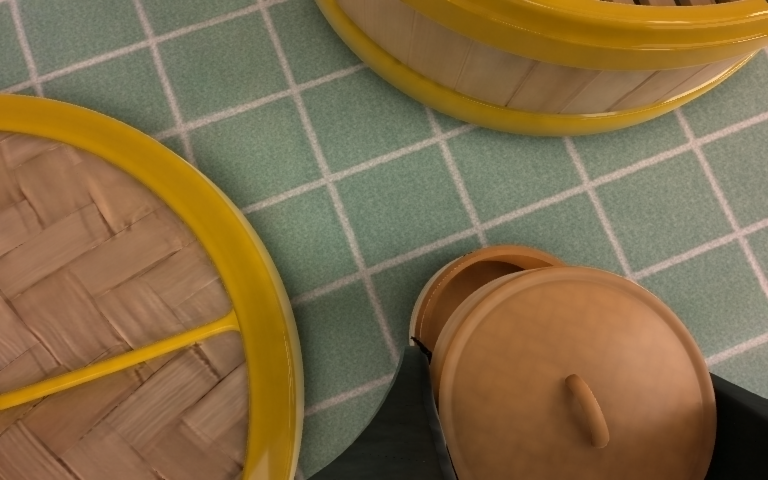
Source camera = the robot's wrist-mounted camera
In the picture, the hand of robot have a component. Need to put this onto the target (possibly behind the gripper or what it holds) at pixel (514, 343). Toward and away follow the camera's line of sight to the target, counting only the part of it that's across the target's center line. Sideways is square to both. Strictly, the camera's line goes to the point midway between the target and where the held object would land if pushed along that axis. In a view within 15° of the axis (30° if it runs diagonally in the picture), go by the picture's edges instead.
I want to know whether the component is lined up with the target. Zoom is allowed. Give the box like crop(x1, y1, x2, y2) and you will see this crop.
crop(370, 120, 730, 480)
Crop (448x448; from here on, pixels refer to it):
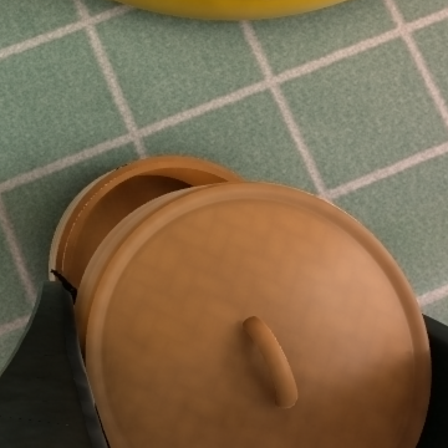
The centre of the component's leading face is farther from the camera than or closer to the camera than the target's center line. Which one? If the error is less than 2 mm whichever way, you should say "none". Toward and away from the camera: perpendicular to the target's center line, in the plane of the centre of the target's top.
Farther
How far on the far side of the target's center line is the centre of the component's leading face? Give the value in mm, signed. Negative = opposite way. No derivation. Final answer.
+5.3
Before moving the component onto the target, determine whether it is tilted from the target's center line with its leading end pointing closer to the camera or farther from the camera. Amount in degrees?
Farther, 1°
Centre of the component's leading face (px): (219, 333)
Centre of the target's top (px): (179, 277)
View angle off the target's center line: 19°
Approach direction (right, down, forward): [-0.02, 0.13, 0.99]
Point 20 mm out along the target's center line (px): (210, 288)
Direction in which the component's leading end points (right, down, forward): [0.00, 0.12, 0.99]
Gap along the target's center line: 19.3 mm
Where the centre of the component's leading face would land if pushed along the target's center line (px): (188, 316)
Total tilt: 1°
